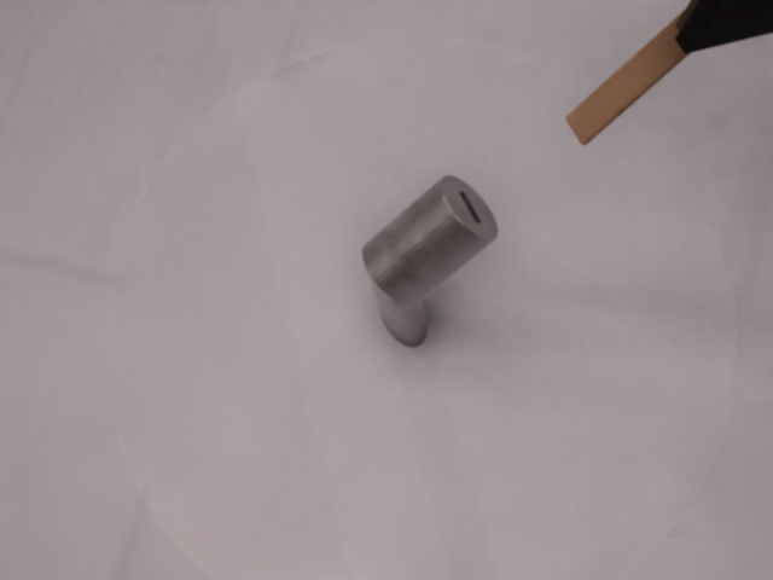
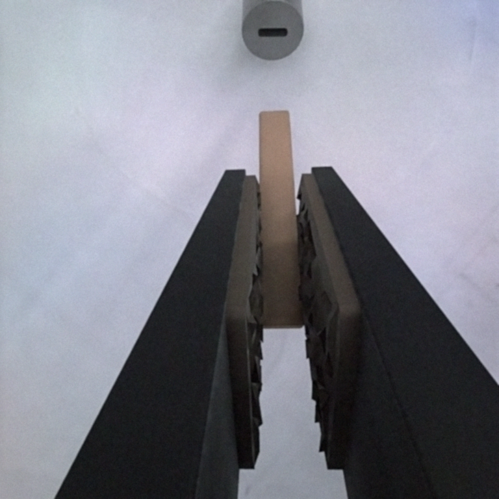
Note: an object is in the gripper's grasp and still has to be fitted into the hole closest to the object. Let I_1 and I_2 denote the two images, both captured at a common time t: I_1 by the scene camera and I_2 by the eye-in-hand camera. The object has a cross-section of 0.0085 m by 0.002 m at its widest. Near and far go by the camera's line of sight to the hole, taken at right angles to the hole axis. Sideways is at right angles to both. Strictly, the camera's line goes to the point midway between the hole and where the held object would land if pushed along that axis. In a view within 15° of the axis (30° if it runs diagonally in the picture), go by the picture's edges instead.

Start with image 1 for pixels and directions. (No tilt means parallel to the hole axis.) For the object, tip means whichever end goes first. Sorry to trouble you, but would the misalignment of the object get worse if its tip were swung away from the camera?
Yes
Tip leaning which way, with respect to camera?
Away from the camera.
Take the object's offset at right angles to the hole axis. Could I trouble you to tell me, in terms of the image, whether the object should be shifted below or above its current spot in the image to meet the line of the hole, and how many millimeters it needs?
Above, 2 mm
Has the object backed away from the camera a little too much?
Yes
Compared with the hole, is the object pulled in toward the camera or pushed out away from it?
Pushed out
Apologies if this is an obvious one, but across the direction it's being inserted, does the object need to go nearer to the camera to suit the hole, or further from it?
nearer
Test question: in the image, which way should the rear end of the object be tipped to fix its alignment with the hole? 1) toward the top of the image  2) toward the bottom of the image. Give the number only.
2
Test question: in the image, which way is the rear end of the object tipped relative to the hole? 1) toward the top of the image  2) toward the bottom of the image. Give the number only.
1
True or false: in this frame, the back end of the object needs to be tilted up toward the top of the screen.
False
